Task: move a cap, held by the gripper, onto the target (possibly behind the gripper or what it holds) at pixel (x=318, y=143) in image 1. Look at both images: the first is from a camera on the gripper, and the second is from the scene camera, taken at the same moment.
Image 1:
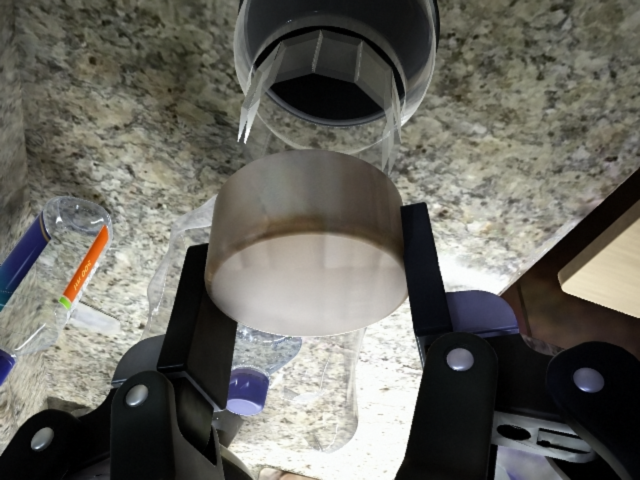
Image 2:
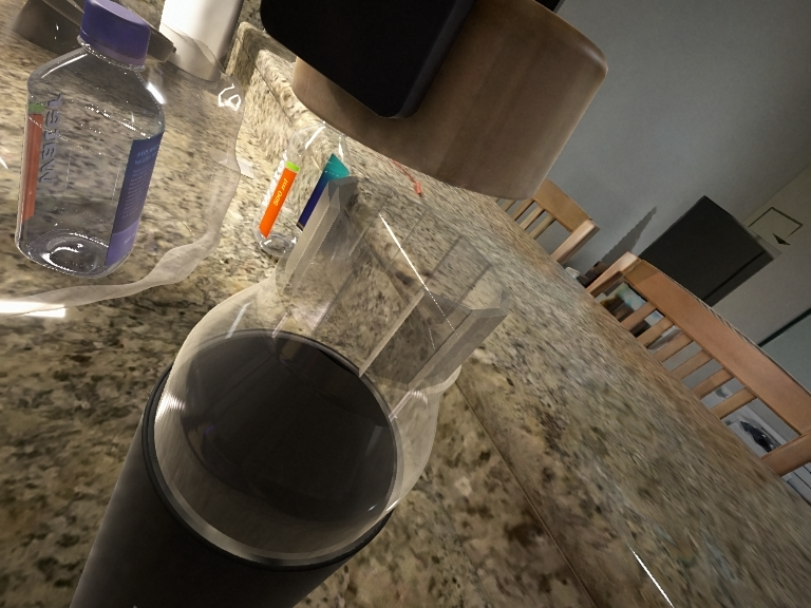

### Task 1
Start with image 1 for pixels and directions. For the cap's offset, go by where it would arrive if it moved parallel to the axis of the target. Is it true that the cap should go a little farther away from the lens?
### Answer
No
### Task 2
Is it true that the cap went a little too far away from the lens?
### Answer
Yes
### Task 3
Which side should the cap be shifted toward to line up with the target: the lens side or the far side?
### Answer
the lens side
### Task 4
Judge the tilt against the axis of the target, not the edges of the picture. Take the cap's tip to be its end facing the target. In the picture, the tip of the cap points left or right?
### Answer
left
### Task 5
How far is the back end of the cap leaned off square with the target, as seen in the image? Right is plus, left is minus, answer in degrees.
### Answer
8°
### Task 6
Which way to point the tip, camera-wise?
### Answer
Away from the camera.
